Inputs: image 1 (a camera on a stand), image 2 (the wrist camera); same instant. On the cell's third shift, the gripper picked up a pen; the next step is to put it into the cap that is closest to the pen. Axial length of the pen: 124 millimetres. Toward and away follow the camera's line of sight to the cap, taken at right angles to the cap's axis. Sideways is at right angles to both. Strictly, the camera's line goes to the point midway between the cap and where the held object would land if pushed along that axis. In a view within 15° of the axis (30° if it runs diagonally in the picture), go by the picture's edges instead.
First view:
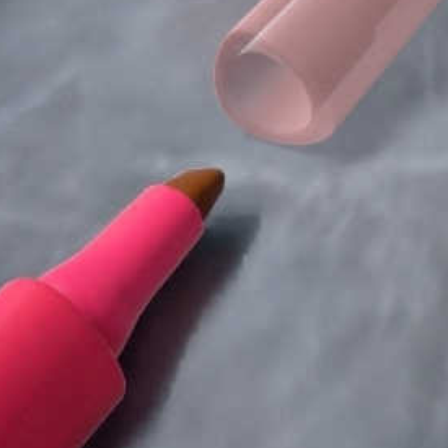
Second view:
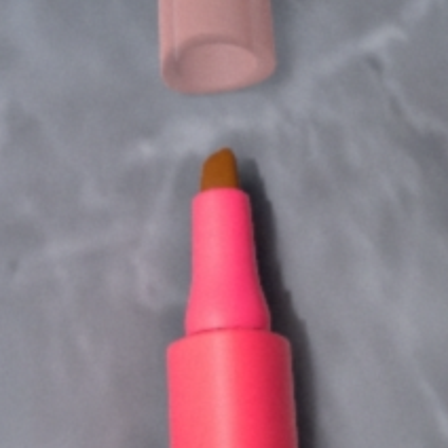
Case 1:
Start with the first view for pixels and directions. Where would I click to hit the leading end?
(217, 169)
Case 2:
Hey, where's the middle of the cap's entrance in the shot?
(267, 94)
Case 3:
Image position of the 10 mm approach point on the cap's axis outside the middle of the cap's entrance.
(217, 149)
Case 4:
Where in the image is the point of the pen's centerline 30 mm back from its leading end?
(37, 367)
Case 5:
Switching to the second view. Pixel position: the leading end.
(221, 147)
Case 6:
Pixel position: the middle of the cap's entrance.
(215, 66)
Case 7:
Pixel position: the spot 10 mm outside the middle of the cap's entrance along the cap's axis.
(219, 135)
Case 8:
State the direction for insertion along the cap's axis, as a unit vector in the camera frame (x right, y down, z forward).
[-0.05, -0.96, 0.26]
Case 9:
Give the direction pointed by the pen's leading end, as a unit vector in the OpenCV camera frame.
[-0.05, -0.96, 0.27]
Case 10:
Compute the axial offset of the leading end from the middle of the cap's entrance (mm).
10.8 mm
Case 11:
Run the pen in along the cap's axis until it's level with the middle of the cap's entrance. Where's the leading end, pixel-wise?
(216, 75)
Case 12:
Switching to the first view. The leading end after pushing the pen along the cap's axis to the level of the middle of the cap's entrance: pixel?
(271, 109)
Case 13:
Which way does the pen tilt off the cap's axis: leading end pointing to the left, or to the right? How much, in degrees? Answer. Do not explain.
Right, 0.5°
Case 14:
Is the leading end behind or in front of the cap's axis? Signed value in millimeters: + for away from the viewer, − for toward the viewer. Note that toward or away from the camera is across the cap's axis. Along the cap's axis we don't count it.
1.6
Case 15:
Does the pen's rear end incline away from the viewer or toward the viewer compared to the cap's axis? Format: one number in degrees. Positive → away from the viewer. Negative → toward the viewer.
-0.3
